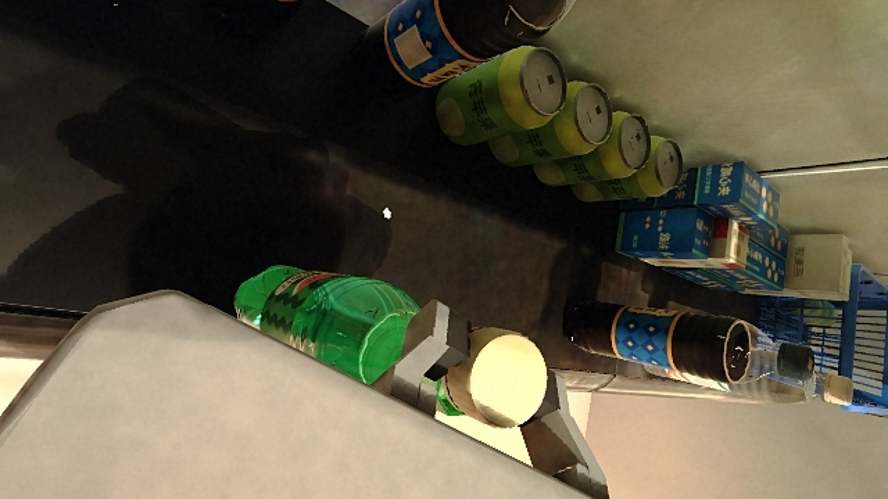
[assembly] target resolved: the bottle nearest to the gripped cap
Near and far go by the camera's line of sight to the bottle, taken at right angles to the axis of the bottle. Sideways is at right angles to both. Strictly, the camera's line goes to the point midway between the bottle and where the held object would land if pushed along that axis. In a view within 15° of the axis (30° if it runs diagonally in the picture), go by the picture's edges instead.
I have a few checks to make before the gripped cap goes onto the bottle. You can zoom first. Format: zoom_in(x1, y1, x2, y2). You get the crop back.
zoom_in(380, 250, 570, 440)
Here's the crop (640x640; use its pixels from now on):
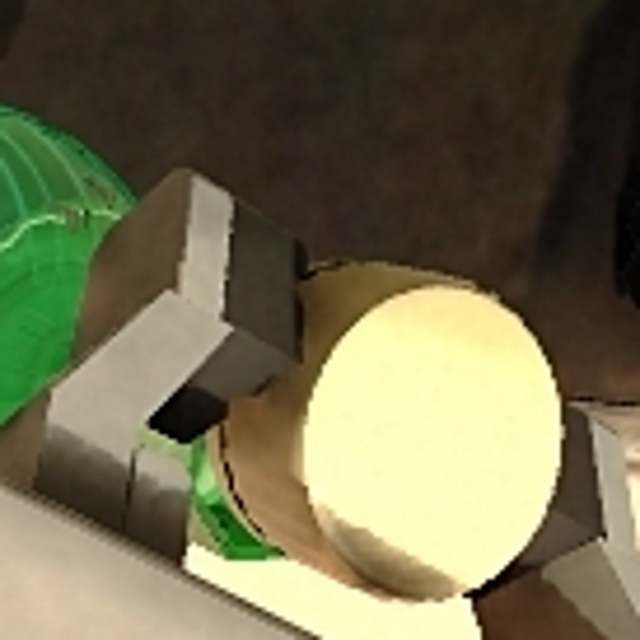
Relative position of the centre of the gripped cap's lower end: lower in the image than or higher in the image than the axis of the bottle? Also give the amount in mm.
higher, 5.5 mm
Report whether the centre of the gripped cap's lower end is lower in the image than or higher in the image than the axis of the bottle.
higher
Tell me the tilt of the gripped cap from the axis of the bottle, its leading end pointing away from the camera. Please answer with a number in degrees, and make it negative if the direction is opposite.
13
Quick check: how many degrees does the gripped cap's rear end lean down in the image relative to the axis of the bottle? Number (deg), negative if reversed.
-1
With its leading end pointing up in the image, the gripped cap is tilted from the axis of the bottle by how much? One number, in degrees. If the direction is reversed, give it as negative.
-1
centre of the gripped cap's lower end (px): (339, 409)
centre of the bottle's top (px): (282, 445)
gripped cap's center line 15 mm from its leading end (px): (417, 433)
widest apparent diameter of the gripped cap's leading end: 305 px
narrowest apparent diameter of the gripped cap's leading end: 256 px
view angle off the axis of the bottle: 42°
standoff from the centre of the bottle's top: 6.1 mm
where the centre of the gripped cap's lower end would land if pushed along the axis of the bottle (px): (301, 396)
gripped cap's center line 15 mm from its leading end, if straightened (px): (443, 445)
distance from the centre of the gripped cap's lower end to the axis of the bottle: 5.5 mm
